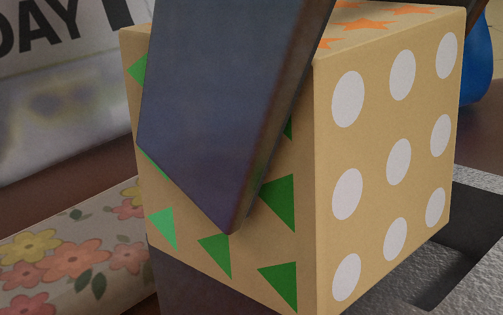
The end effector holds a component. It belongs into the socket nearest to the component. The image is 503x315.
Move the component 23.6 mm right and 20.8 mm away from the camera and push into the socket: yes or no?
No. Swing the component's upper end 3° towards the camera, pivoting on its leading end. Then make that move, and push it straight in.
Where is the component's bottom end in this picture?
[298, 235]
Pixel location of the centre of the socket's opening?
[387, 215]
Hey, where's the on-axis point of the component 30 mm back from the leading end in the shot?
[295, 123]
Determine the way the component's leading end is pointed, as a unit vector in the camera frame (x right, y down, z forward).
[0.06, 0.92, 0.39]
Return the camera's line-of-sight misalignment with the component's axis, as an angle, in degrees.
59°
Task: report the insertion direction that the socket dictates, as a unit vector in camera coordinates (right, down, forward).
[0.08, 0.90, 0.43]
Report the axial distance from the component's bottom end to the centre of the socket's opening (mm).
7.1 mm
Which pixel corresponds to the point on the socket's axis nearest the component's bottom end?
[387, 194]
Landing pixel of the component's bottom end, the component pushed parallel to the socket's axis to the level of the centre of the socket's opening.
[299, 258]
